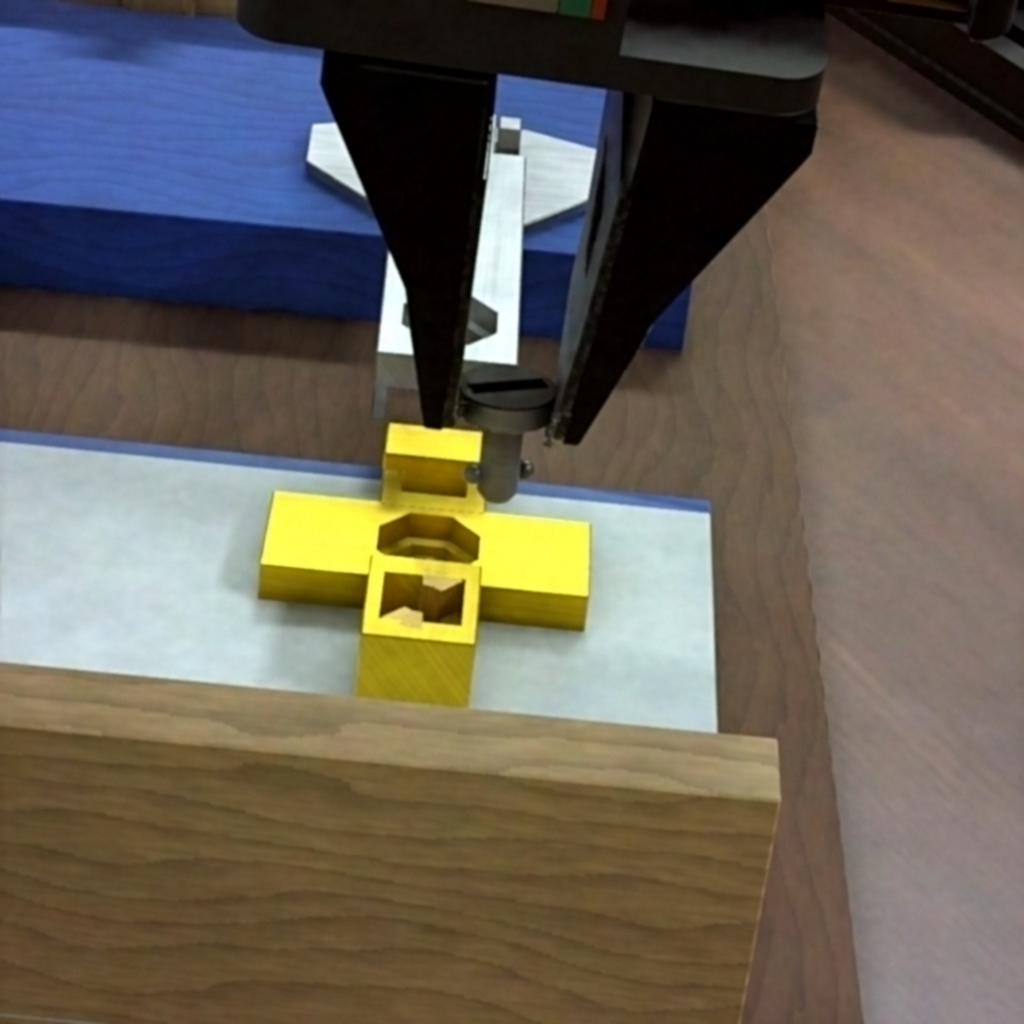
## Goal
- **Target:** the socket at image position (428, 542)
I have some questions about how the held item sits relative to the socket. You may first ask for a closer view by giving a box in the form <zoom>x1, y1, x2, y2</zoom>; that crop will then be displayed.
<zoom>280, 300, 650, 670</zoom>
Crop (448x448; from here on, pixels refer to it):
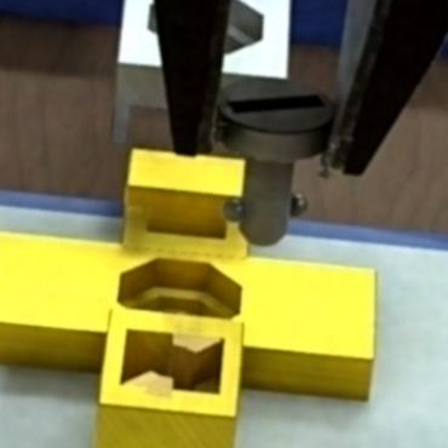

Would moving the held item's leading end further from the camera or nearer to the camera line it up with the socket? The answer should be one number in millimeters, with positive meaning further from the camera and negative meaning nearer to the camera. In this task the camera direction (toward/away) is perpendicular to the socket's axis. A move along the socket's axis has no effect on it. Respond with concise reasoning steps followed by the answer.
Lower end at (261, 239), socket at (179, 294)
Gap along the axis ≈ 9.9 mm
Pushed straight in, it lands at (253, 308)
Its miss has a component of 6.4 px nearer to the camera
Scale that way ≈ 4.56 px/mm
Offset = 6.4 / 4.56 = 1.4 mm
Answer: 1.4

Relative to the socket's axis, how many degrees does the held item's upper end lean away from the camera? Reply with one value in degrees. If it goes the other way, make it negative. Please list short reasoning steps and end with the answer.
If it were straight, the held item would be seen about 57° from end-on
It's seen about 61° from end-on
Its upper end leans 61 - 57 = 4° further from the camera, so its lower end points nearer to the camera
Answer: 4
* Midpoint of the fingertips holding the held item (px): (272, 124)
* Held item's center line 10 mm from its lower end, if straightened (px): (269, 169)
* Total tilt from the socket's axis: 4°
